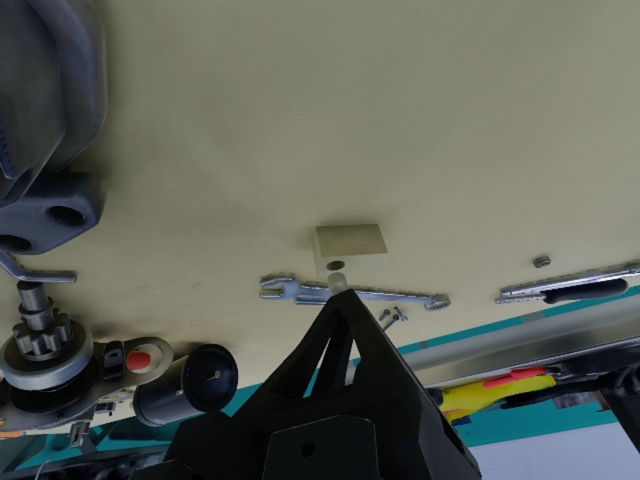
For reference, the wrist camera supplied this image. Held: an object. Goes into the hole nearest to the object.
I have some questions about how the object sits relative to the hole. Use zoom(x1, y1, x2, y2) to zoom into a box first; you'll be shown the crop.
zoom(270, 230, 370, 330)
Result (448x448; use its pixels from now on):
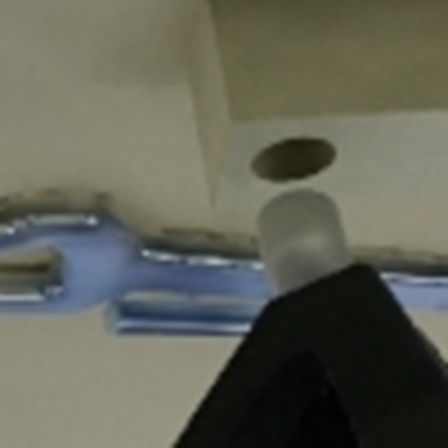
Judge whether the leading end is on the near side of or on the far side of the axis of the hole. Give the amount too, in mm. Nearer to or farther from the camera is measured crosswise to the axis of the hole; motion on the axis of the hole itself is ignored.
Near side, 0.3 mm
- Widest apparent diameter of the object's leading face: 85 px
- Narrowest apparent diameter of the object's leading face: 63 px
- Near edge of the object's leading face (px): (291, 189)
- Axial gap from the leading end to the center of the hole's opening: 9.1 mm
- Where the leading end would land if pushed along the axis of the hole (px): (285, 161)
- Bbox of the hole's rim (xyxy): [250, 136, 336, 182]
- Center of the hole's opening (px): (293, 160)
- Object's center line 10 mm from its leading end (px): (309, 274)
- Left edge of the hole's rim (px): (251, 169)
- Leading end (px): (297, 220)
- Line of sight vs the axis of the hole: 60.9°
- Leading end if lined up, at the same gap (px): (306, 219)
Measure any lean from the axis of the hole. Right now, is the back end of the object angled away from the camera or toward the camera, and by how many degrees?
Toward the camera, 20.7 degrees
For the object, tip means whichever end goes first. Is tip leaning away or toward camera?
away
